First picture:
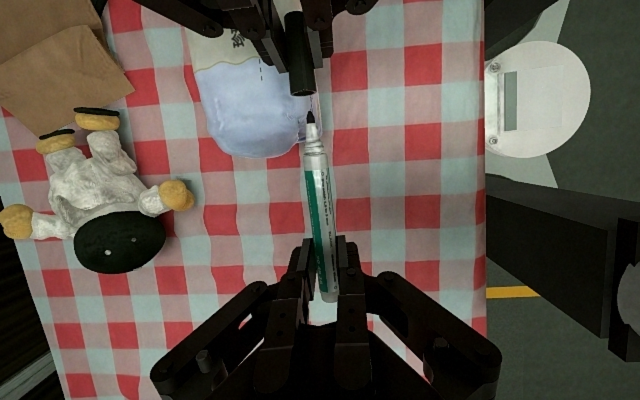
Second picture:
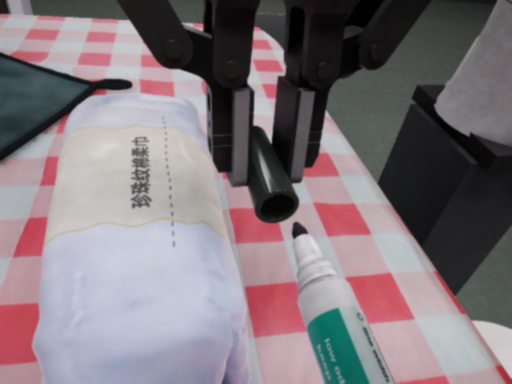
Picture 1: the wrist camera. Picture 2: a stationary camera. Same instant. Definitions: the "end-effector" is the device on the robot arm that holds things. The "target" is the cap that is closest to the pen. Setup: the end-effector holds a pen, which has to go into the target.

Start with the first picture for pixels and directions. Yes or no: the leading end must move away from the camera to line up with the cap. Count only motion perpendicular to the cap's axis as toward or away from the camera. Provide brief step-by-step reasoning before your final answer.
The first picture: leading end at (309, 110), cap at (303, 93)
The second picture: leading end at (295, 223), cap at (277, 207)
Let g be the gap along the axis, d the offset away from the first picture's camera, and s the offset to the right in the first picture
s ≈ 2.4 mm
In the first picture it looks 10.1 mm out along the axis: 0.98 g + 0.2 d = 10.1
In the second picture it looks 3.8 mm across the axis (right is positive): -0.49 d + 0.87 s = 3.8
Solving: g = 11.0 mm, d = -3.5 mm
So: yes
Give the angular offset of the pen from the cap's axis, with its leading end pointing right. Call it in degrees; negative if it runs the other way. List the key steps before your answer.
Leading end at (309, 110)
50 mm back along its center line: (319, 191)
If it were straight, that would be at (318, 191)
The difference has a component of 0.6 px right
At about 1.55 px/mm, that's 0.6 / 1.55 = 0.4 mm
Its rear end leans asin(0.4 / 50) = 0° that way
So: 0
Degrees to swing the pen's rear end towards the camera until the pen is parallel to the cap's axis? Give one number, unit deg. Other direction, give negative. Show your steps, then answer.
If it were straight, the pen would be seen about 82° from end-on
It's seen about 84° from end-on
Its rear end leans 84 - 82 = 2° away from the camera, so its leading end points towards the camera
So: 2
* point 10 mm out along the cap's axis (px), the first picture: (305, 110)
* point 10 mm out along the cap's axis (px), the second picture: (285, 228)
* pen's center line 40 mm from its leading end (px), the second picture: (341, 338)
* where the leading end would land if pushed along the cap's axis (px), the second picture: (286, 200)
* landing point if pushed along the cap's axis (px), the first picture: (307, 91)
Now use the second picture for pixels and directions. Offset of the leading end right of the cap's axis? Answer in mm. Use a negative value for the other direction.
3.8
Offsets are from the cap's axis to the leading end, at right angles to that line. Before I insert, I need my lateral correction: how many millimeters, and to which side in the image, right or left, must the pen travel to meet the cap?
3.8 mm, left
